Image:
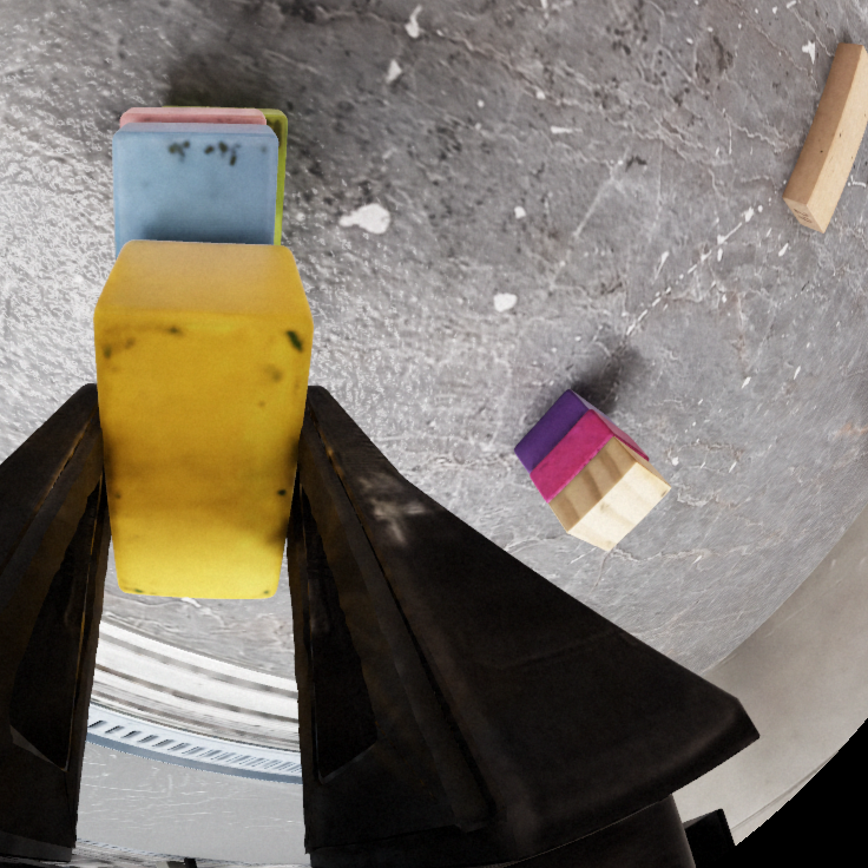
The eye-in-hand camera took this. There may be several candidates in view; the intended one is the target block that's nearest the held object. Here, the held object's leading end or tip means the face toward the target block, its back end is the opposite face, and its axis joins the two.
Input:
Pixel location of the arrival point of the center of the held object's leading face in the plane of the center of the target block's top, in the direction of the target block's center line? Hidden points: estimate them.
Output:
(204, 375)
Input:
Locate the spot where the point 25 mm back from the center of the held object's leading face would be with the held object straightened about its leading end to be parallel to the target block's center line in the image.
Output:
(200, 471)
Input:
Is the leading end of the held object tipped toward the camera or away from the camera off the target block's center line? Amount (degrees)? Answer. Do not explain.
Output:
0 degrees
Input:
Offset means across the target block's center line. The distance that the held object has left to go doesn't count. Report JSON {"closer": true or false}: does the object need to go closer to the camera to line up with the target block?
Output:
{"closer": true}
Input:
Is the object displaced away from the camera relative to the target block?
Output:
Yes
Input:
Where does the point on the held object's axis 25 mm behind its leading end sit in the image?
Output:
(199, 471)
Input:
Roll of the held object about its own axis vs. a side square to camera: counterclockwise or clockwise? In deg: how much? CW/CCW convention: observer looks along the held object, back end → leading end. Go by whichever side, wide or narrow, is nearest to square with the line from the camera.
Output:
counterclockwise, 1 degree
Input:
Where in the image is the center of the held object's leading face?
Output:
(203, 384)
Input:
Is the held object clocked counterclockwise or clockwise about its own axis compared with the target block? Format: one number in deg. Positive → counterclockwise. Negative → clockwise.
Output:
-1
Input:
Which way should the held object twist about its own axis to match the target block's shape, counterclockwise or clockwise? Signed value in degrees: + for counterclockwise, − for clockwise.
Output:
+1
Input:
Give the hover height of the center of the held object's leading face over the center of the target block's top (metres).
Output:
0.0034 m
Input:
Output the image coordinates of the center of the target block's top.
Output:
(193, 299)
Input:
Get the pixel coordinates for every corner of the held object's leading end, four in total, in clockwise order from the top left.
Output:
(125, 236), (291, 242), (267, 495), (134, 490)
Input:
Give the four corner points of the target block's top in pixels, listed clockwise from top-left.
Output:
(110, 131), (280, 134), (263, 432), (122, 428)
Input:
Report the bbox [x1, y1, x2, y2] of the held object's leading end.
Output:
[125, 236, 291, 495]
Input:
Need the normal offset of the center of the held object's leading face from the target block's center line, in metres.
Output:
0.0166 m
